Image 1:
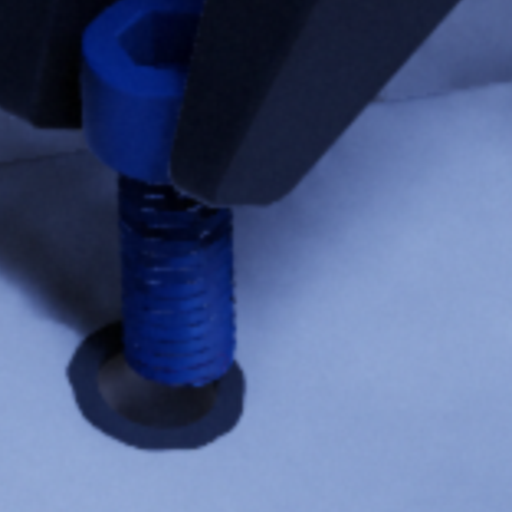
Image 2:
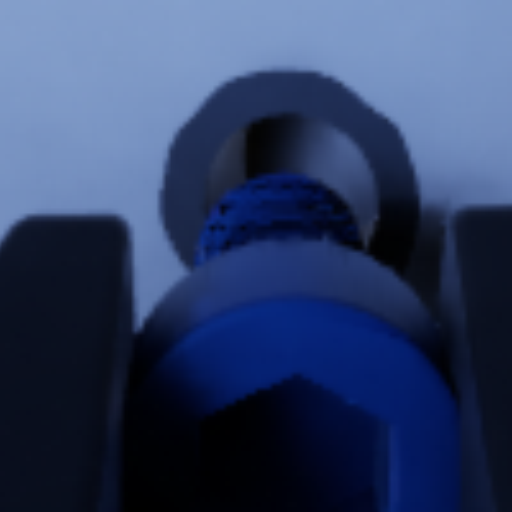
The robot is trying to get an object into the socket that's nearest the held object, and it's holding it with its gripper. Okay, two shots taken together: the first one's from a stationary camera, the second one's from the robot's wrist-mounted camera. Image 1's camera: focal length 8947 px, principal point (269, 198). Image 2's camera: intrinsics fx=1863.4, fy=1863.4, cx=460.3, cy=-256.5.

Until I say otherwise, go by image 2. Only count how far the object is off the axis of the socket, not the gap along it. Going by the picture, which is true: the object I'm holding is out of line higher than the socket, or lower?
lower
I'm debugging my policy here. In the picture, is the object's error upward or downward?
Downward
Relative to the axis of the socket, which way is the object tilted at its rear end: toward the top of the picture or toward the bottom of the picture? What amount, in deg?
0°
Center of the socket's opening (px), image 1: (157, 383)
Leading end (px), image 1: (180, 355)
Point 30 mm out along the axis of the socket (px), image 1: (215, 83)
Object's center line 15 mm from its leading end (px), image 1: (174, 190)
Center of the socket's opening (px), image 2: (289, 202)
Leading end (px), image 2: (280, 252)
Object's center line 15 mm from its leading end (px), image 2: (284, 353)
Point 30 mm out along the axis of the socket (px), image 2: (128, 430)
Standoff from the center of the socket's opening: 1 mm
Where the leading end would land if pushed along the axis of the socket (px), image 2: (285, 243)
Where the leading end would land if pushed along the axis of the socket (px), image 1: (177, 370)
